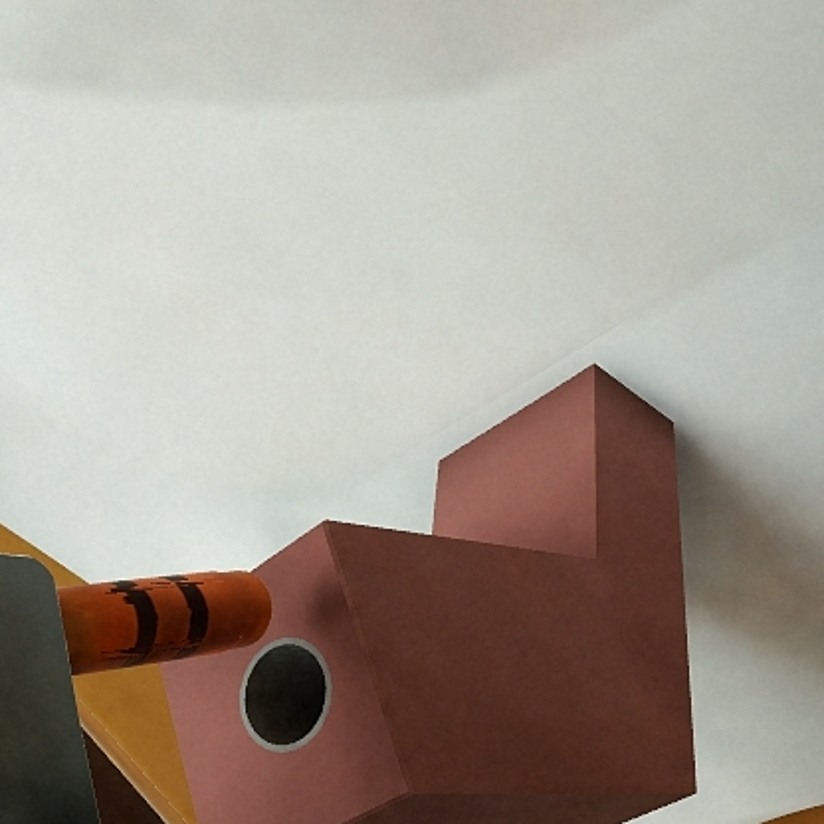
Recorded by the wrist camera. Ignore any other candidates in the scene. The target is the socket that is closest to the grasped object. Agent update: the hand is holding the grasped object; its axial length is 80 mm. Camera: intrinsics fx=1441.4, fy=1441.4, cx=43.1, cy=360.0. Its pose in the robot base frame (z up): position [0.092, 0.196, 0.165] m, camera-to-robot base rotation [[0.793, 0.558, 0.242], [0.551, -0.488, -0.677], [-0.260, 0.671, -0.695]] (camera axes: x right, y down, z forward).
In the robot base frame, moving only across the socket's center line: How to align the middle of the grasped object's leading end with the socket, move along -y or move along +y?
-y
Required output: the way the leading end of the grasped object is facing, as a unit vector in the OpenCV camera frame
[0.78, 0.01, 0.62]
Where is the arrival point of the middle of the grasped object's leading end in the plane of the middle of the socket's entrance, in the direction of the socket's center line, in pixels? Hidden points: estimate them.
(319,615)
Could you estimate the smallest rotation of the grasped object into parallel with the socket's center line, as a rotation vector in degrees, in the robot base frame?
[0, -10, 0]
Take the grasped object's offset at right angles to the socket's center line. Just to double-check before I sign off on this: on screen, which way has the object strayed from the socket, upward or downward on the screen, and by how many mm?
Upward, 8.4 mm
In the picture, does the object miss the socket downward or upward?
It misses upward in the picture.
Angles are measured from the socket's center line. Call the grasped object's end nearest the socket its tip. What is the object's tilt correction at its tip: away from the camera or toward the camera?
The tip needs 4° toward the camera.
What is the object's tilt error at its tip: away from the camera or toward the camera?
The tip is off by 4° away from the camera.
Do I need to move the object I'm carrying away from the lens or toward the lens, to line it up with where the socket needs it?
I need to move it away from the lens.
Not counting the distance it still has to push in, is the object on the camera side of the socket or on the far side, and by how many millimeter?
On the camera side, 4.8 mm.
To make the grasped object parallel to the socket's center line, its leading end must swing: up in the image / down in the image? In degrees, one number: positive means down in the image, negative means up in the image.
9
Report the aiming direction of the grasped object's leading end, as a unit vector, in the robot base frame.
[0.78, 0.01, -0.63]
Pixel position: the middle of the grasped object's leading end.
(242,608)
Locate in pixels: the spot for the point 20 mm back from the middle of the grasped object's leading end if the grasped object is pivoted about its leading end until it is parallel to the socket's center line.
(82,593)
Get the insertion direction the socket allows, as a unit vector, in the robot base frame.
[0.88, 0.00, -0.48]
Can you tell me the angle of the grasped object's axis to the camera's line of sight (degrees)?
45°
